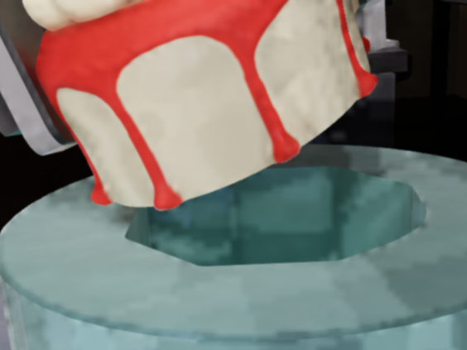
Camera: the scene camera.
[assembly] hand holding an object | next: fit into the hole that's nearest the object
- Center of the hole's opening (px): [276, 206]
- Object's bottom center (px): [236, 123]
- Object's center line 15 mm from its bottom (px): [207, 61]
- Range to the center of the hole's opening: 16.8 cm
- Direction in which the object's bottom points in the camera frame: [0.39, 0.80, 0.45]

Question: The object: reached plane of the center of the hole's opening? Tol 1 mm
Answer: No
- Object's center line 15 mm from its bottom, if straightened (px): [232, 54]
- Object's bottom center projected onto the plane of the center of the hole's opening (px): [242, 210]
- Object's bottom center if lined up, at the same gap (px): [272, 120]

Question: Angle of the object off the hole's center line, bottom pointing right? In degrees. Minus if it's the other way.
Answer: 21

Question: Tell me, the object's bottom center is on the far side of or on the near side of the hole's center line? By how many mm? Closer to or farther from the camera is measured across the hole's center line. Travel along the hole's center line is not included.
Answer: 1.6 mm to the near side

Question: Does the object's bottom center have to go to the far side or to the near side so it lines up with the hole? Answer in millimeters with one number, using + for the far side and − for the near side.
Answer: 1.6

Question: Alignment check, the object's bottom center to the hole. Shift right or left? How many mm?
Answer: 7.9 mm right

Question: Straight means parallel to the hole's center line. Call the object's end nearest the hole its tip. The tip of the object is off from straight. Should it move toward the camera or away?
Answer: toward
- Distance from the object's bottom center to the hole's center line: 8.1 mm
